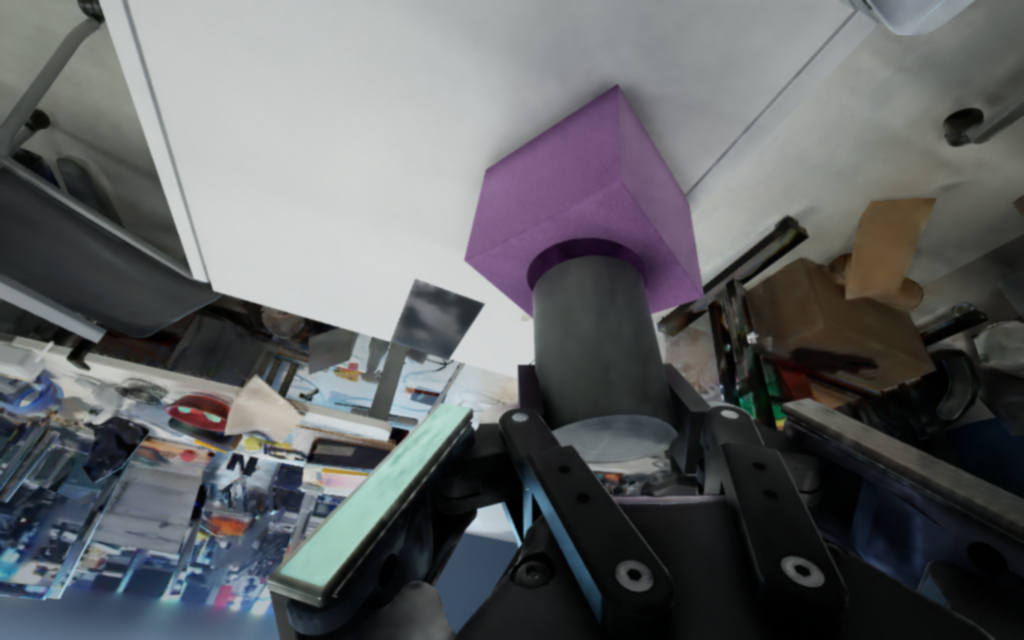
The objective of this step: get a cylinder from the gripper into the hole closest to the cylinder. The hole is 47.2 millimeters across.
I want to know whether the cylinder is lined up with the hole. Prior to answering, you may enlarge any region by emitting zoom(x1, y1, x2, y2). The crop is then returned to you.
zoom(400, 200, 780, 580)
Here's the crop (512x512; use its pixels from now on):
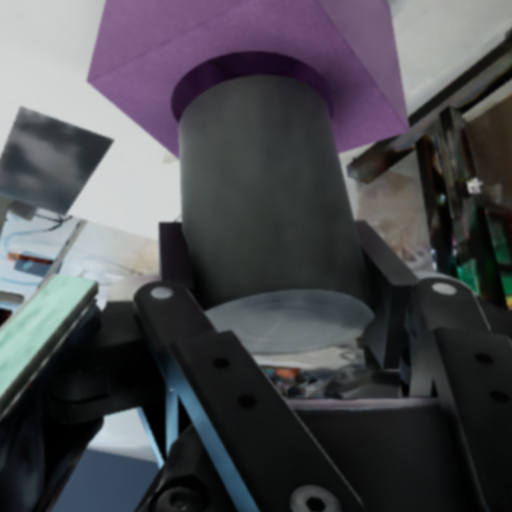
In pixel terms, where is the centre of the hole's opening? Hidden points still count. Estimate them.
(251, 109)
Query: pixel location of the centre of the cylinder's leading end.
(252, 124)
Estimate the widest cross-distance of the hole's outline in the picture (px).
164 px
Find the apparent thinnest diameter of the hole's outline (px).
105 px
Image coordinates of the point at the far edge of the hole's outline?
(249, 156)
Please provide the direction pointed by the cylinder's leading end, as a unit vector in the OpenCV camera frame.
[-0.01, -0.81, 0.58]
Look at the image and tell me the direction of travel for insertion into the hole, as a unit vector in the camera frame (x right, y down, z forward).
[0.12, -0.81, 0.57]
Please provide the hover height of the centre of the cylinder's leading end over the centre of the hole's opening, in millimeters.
3.4 mm
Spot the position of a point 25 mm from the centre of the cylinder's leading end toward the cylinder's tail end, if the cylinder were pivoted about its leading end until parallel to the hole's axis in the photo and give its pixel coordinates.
(250, 195)
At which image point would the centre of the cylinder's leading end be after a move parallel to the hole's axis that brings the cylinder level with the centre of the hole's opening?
(252, 115)
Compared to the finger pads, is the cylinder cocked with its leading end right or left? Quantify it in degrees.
right, 0.3°
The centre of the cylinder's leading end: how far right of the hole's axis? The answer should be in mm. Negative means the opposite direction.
0.4
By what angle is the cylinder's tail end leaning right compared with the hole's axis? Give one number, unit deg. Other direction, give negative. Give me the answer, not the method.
7.3
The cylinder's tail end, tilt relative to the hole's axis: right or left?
right
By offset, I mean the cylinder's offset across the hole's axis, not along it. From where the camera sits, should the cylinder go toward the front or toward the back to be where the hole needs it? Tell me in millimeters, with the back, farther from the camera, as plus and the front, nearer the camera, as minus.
-2.8 mm
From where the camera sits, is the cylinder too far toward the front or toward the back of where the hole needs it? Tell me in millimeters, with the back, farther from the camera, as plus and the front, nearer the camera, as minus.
+2.8 mm
